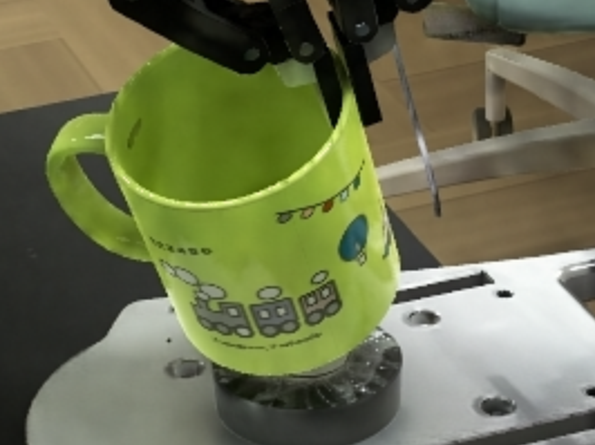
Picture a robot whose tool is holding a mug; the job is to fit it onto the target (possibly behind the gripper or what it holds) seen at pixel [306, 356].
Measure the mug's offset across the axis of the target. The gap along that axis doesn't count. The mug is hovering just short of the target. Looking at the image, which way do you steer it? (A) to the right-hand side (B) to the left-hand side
A
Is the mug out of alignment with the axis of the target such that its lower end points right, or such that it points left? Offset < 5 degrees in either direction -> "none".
Right
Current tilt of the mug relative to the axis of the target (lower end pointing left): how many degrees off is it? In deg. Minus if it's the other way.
-11
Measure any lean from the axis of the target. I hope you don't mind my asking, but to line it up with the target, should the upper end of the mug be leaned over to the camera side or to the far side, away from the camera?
Far side
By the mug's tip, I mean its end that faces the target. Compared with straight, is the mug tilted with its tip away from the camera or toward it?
It's tilted with its tip away from the camera.
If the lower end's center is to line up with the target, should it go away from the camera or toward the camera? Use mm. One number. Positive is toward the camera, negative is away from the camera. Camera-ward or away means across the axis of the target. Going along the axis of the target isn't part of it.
2
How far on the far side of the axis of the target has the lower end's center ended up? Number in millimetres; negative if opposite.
2
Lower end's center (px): (288,285)
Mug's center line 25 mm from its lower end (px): (273,243)
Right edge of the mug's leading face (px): (399,267)
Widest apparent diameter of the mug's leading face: 226 px
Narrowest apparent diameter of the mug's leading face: 171 px
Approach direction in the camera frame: [0.08, 0.88, 0.47]
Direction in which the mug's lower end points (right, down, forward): [0.28, 0.63, 0.72]
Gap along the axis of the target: 30 mm
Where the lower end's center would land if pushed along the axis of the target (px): (291,353)
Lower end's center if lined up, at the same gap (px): (303,288)
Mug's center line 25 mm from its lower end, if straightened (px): (285,226)
